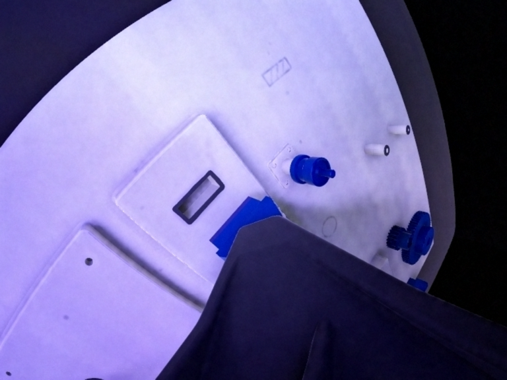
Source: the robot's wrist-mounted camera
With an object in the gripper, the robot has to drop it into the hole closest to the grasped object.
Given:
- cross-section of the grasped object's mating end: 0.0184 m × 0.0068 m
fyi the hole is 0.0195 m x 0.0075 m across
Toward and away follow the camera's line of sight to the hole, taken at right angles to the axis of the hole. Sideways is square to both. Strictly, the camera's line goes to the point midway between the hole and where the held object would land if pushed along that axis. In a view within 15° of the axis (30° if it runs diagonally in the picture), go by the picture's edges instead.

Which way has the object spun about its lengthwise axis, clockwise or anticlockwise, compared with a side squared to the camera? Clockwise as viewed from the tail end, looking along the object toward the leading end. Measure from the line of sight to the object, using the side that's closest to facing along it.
Clockwise
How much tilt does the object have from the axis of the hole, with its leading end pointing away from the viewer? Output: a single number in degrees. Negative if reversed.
-1
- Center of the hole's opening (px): (199, 197)
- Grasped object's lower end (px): (235, 224)
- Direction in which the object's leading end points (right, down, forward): [-0.53, -0.18, 0.83]
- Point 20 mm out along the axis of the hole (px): (219, 208)
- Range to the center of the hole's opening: 10.6 cm
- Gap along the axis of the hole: 31 mm
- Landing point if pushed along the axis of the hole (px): (202, 203)
